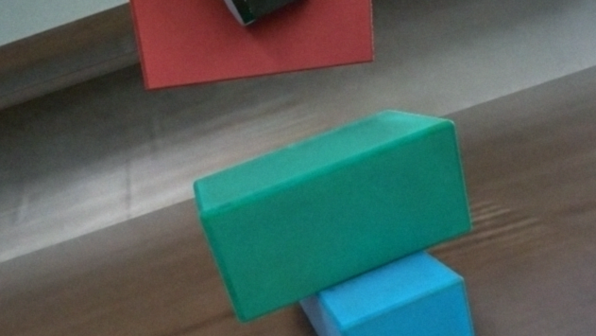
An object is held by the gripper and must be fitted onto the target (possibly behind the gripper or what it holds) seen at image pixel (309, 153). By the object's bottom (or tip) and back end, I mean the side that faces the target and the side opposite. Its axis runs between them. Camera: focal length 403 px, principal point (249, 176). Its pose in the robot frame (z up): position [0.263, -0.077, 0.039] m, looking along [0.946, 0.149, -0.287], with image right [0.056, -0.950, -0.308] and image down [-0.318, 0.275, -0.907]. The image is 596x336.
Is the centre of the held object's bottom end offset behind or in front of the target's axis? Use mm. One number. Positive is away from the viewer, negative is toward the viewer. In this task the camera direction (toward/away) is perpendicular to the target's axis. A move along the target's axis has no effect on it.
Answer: +25
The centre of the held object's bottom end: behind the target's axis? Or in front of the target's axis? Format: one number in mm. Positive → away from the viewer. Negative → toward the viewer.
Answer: +25
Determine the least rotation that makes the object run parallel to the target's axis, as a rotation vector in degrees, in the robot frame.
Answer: [-11, -4, 0]
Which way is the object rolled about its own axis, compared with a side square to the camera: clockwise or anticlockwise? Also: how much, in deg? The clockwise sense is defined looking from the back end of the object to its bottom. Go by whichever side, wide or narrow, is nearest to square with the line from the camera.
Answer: 8° anticlockwise
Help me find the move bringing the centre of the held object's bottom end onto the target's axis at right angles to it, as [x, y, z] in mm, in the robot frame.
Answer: [-24.5, -8.7, 0.0]
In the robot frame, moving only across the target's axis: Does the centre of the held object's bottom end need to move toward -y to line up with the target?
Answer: Yes
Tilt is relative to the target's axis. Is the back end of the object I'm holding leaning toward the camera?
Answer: No.
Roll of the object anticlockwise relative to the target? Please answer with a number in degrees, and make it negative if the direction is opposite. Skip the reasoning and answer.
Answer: -3
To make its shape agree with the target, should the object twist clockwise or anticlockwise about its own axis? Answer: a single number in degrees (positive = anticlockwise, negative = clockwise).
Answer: +3
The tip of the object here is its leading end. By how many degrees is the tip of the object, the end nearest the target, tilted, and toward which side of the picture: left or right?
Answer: 11° to the left
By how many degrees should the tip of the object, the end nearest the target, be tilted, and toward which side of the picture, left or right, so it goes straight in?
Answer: 11° to the right
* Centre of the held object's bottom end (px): (255, 76)
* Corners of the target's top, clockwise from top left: (190, 180), (389, 107), (458, 118), (197, 216)
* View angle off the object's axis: 89°
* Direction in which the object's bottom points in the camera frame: [0.12, 0.96, 0.25]
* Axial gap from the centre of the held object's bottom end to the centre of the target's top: 20 mm
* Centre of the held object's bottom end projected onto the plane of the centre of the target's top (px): (275, 140)
